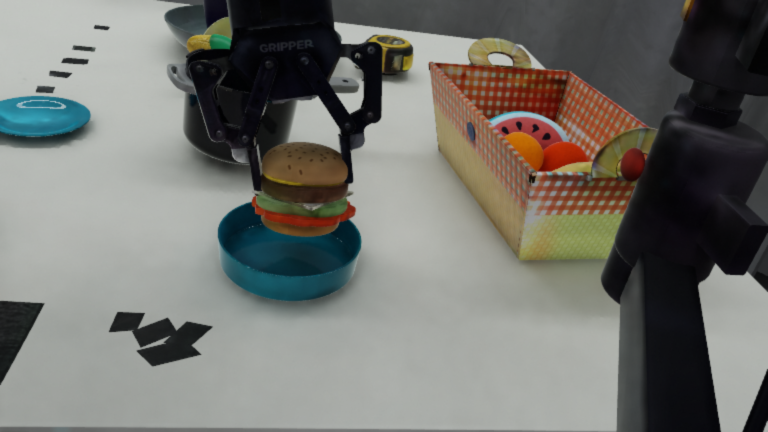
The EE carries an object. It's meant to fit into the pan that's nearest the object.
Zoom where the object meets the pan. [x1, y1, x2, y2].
[160, 20, 470, 330]
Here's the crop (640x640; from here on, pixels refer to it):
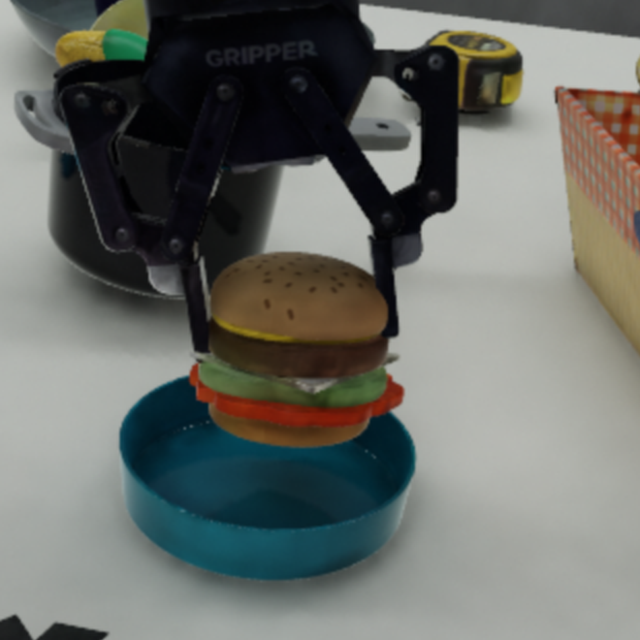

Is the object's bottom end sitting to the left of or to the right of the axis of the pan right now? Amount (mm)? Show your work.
Lower end at [288, 421], pan at [270, 442]
Gap along the axis ≈ 8.8 mm
Pushed straight in, it lands at [286, 440]
Its miss has a component of 15.6 px to the right
Scale that way ≈ 2.6 px/mm
Offset = 15.6 / 2.6 = 6.0 mm
Final answer: right, 6.0 mm

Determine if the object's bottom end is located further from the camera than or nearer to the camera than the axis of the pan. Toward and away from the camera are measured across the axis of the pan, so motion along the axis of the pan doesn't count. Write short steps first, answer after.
Lower end at [288, 421], pan at [270, 442]
Gap along the axis ≈ 8.8 mm
Pushed straight in, it lands at [286, 440]
Its miss has a component of 3.3 px further from the camera
Scale that way ≈ 1.41 px/mm
Offset = 3.3 / 1.41 = 2.3 mm
Final answer: further

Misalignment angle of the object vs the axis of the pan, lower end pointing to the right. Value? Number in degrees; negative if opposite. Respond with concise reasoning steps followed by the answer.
Lower end at [288, 421]
50 mm back along its center line: [298, 296]
If it were straight, that would be at [300, 307]
The difference has a component of 2.6 px to the left
At about 2.72 px/mm, that's 2.6 / 2.72 = 1.0 mm
Its back end leans asin(1.0 / 50) = 1° that way, so its lower end points to the right
Final answer: 1

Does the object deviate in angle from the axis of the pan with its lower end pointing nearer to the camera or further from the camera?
nearer

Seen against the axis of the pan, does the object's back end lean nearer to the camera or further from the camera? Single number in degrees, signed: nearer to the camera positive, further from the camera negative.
-12
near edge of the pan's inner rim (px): [261, 529]
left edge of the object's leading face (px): [211, 415]
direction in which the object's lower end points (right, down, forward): [-0.12, 0.94, 0.32]
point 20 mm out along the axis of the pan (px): [274, 398]
